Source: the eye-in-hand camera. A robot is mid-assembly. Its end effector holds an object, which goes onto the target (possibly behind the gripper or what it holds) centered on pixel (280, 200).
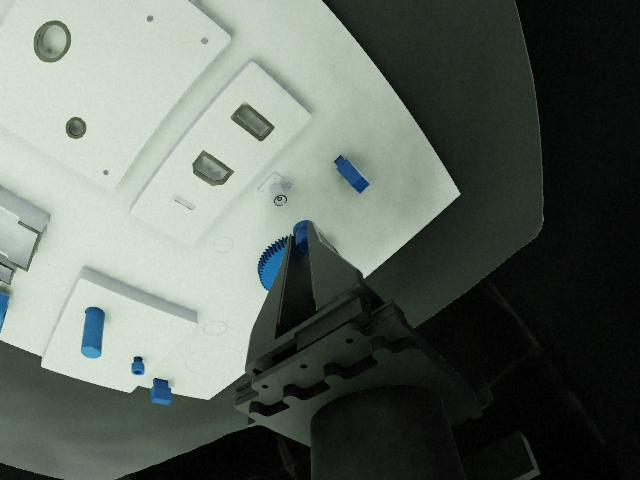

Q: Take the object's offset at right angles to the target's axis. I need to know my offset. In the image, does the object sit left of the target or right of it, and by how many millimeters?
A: Right of it, 6.1 mm
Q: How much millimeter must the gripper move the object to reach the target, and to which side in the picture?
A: 6.1 mm to the left
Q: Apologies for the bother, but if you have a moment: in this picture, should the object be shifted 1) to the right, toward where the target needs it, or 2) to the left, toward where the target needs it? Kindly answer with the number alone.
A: 2
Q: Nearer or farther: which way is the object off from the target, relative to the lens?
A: Farther
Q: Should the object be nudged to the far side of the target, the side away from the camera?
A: No
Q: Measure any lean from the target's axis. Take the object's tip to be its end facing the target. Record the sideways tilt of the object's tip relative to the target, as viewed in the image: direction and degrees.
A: Right, 7°
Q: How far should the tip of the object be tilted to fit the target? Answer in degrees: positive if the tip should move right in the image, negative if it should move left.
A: -7°
